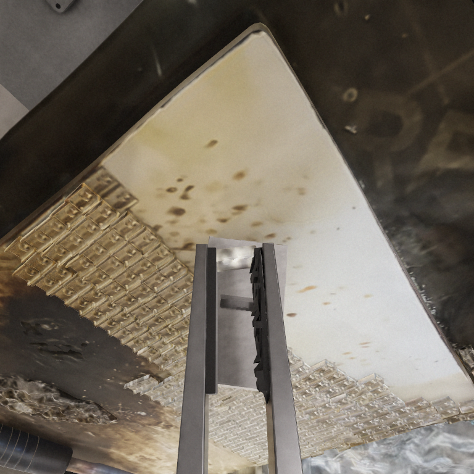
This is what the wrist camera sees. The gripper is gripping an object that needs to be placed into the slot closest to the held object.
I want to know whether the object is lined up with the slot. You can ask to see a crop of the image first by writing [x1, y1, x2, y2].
[210, 220, 310, 320]
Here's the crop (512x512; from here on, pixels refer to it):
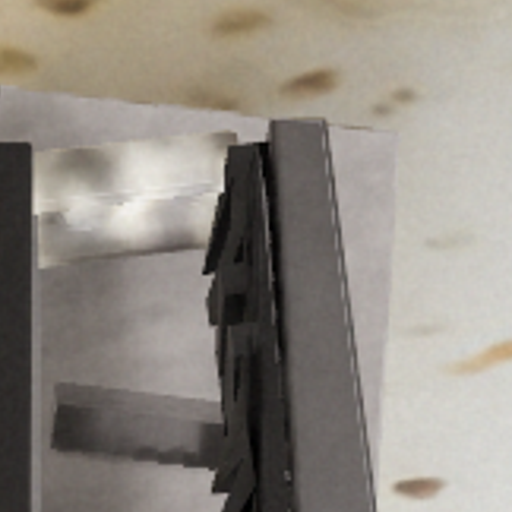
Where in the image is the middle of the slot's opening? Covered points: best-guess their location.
(145, 426)
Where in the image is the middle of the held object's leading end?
(127, 232)
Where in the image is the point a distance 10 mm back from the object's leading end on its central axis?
(129, 183)
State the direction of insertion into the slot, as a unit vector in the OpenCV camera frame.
[-0.02, 0.42, 0.91]
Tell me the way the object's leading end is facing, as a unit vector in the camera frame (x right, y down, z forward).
[-0.02, 0.42, 0.91]
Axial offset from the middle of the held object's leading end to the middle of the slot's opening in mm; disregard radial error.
Hard to tell when looking along the axis: about 28 to 46 mm. A side view would settle it.
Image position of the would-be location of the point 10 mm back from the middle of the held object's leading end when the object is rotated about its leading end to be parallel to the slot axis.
(130, 183)
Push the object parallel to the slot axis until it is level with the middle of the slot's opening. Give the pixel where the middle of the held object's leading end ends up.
(121, 359)
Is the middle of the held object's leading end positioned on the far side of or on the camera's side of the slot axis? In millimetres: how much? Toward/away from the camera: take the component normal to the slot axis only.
Far side, 6.2 mm
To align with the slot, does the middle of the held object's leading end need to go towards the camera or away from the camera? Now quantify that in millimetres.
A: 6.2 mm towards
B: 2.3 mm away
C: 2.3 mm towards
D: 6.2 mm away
A
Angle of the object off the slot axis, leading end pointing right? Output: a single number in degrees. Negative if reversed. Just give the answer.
0
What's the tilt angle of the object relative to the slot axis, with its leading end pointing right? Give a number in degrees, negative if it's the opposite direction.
0
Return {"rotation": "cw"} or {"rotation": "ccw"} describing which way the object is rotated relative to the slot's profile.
{"rotation": "ccw"}
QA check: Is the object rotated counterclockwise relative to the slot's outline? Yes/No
Yes
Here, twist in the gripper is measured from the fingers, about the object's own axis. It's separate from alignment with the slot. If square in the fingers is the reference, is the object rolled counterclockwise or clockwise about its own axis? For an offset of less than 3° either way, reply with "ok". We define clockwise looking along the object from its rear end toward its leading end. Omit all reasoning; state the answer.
Counterclockwise
